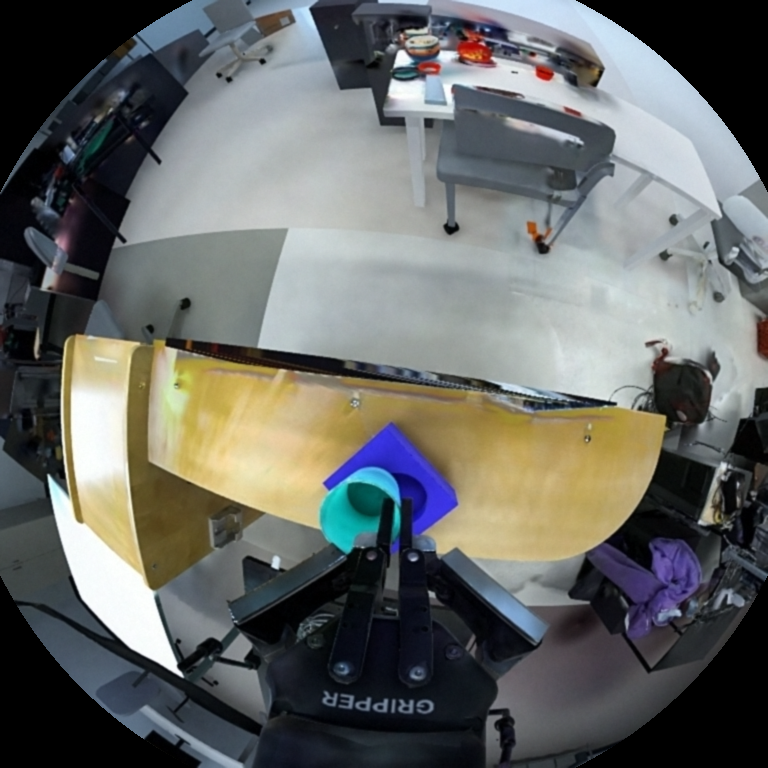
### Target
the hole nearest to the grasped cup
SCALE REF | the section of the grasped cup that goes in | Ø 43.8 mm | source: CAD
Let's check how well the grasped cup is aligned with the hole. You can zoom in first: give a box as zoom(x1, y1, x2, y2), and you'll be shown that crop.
zoom(280, 370, 490, 580)
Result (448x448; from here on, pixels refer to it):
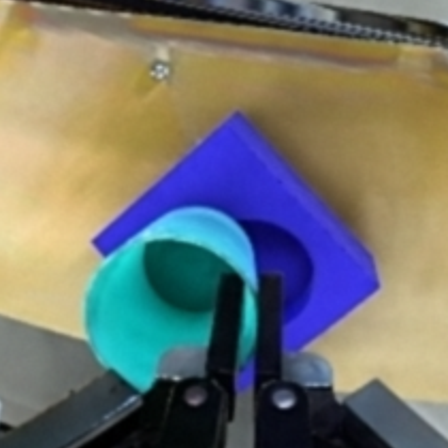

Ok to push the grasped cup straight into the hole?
No. Tilt the grasped cup's back end 7° away from the viewer, pivoting on its leading end. Shift the grasped cup 21.1 mm to the right. Then guide it straight in.

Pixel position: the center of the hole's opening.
(251, 278)

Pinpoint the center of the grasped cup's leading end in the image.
(197, 260)

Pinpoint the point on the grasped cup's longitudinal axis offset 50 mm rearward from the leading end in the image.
(173, 301)

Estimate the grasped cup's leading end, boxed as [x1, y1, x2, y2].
[141, 205, 253, 313]

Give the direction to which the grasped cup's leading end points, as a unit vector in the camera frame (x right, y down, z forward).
[0.10, 0.12, 0.99]

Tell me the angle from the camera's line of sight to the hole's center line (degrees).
23°

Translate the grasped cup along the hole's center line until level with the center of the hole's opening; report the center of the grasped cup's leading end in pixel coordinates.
(198, 257)

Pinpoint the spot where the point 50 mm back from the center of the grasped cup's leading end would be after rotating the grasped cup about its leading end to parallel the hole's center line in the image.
(165, 317)
